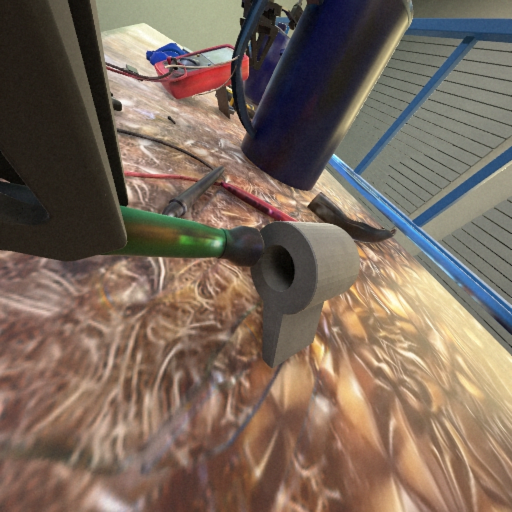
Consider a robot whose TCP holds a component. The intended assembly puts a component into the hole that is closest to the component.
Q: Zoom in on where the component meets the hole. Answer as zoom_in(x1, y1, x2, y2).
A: zoom_in(140, 140, 350, 350)
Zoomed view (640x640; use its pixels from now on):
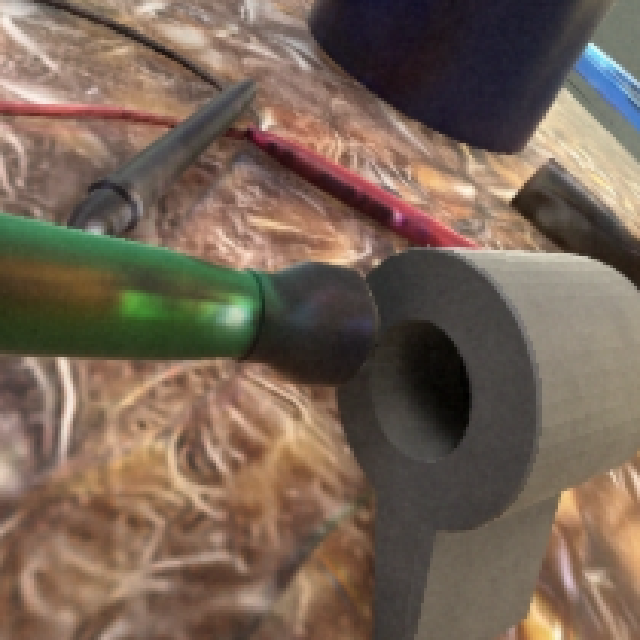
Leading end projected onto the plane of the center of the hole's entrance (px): [373, 327]

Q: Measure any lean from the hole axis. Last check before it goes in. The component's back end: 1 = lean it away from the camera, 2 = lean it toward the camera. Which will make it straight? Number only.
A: 1

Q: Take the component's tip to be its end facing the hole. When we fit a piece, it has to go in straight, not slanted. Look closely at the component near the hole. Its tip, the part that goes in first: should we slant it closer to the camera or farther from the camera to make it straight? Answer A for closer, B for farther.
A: A
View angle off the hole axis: 47°

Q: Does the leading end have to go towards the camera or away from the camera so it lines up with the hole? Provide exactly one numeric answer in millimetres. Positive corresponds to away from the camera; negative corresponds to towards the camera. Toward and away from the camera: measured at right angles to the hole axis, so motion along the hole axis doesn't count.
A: -8

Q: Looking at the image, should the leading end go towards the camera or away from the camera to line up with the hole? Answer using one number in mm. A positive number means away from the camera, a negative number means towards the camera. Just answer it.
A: -8
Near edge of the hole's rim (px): [471, 387]
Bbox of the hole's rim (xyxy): [369, 318, 472, 462]
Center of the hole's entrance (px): [415, 390]
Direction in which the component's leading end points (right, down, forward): [0.78, 0.07, 0.62]
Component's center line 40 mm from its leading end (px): [81, 295]
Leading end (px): [352, 328]

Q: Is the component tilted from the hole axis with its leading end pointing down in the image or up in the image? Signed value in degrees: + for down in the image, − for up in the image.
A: +9

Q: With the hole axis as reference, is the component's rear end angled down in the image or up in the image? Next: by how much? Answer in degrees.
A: Up, 9°
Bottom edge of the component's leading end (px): [352, 377]
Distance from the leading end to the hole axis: 14 mm
